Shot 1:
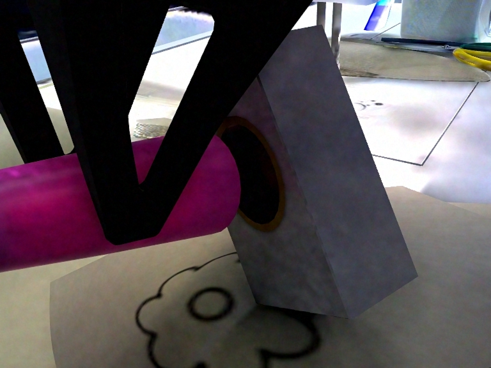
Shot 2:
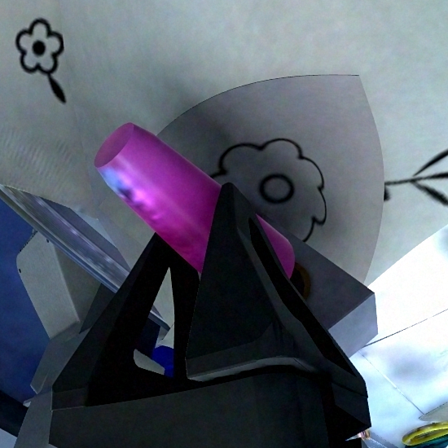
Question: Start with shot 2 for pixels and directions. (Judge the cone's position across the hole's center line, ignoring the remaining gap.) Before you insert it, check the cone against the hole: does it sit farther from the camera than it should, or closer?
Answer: Closer
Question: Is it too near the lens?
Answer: Yes
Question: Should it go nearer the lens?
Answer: No
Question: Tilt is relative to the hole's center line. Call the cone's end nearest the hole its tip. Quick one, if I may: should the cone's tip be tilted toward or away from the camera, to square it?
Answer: Toward
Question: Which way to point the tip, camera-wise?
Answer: Toward the camera.
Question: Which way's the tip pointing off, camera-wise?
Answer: Away from the camera.
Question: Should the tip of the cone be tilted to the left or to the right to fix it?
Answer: The tip should be tilted to the left.
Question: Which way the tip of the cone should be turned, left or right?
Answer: It should be turned to the left.
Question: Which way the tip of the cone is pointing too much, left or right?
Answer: It points too much to the right.
